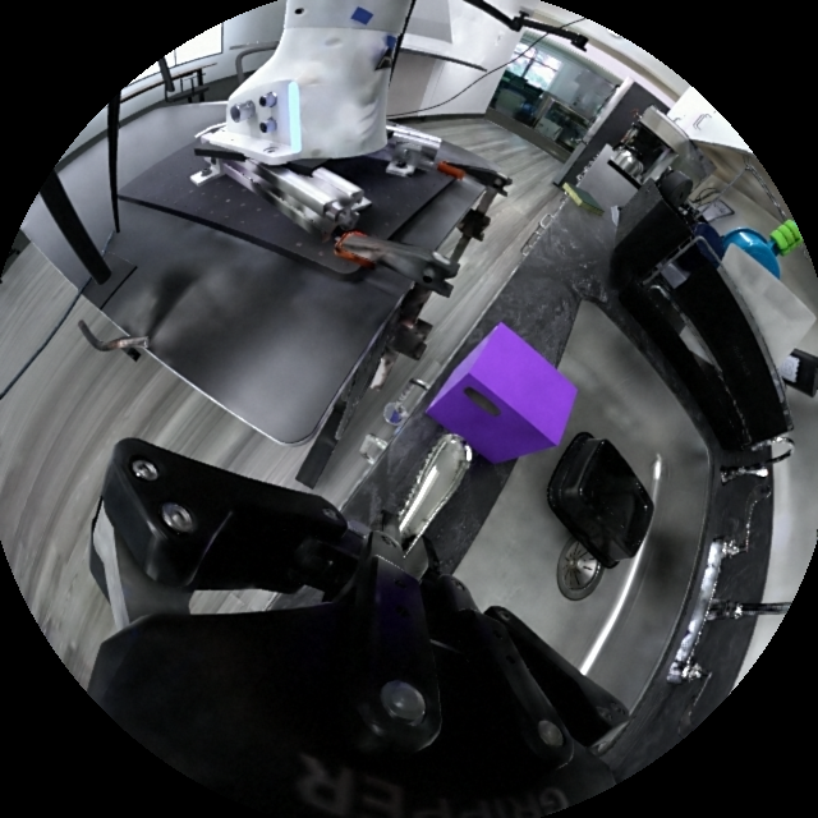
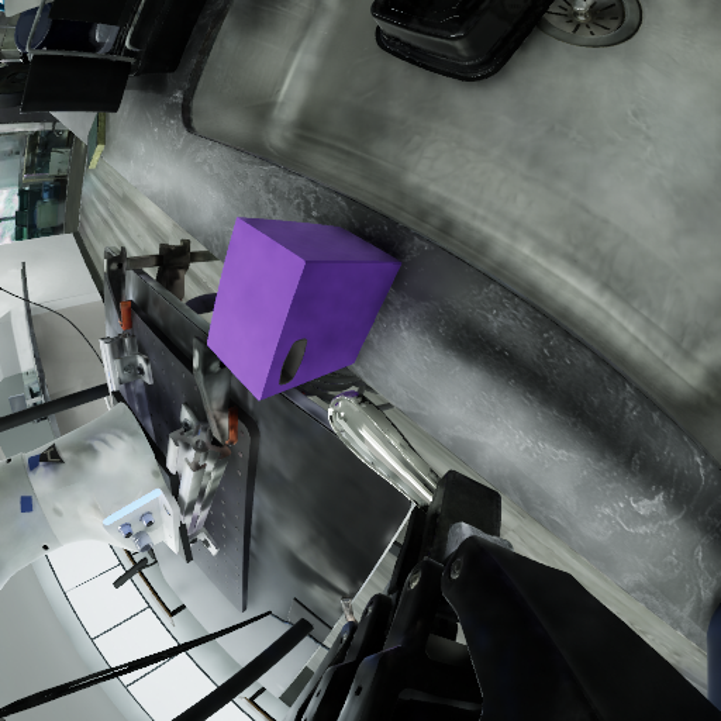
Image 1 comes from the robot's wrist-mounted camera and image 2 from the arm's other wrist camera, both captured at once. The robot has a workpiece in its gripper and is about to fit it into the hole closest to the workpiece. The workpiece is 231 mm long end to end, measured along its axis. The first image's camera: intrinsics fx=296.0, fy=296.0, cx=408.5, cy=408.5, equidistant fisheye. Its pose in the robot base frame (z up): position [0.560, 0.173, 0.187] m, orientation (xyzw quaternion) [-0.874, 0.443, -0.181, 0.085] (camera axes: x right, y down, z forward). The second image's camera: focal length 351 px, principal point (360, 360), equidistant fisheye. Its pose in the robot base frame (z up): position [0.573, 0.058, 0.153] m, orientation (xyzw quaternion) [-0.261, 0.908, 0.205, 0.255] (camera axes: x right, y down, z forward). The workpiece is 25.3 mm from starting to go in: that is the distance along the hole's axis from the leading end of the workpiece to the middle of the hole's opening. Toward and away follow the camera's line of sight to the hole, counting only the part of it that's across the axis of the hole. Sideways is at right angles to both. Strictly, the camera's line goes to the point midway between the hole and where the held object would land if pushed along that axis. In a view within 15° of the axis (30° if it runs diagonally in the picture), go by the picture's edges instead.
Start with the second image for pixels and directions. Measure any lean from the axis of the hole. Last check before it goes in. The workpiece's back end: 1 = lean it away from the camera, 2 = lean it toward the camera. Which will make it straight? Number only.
1

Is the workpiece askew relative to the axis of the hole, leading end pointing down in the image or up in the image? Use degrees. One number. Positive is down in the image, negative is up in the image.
-4
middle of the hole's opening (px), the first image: (482, 401)
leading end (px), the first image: (460, 439)
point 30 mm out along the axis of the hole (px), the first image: (455, 446)
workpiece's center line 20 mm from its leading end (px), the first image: (441, 471)
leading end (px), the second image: (335, 400)
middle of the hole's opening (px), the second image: (292, 362)
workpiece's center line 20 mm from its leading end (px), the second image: (370, 435)
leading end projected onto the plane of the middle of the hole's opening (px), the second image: (292, 362)
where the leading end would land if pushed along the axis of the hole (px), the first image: (482, 401)
